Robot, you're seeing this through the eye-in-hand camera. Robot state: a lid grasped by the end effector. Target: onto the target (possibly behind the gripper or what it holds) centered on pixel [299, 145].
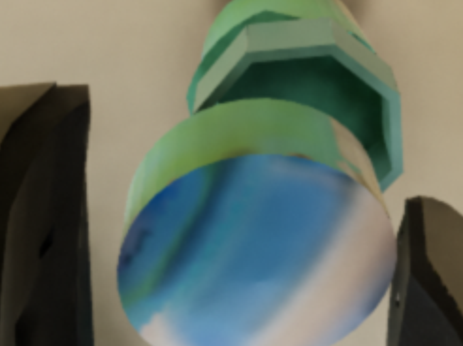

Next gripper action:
Swing the lid's back end 4.1° toward the camera, pivoting on its leading end. Shift the lid 6.4 mm right and 5.7 mm toward the camera. Then slide it straight on.
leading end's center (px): (250, 209)
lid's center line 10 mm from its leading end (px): (250, 258)
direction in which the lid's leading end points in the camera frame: [-0.01, -0.52, 0.86]

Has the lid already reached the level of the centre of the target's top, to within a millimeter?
no
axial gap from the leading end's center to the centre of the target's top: 6.1 mm
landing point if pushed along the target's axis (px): (250, 185)
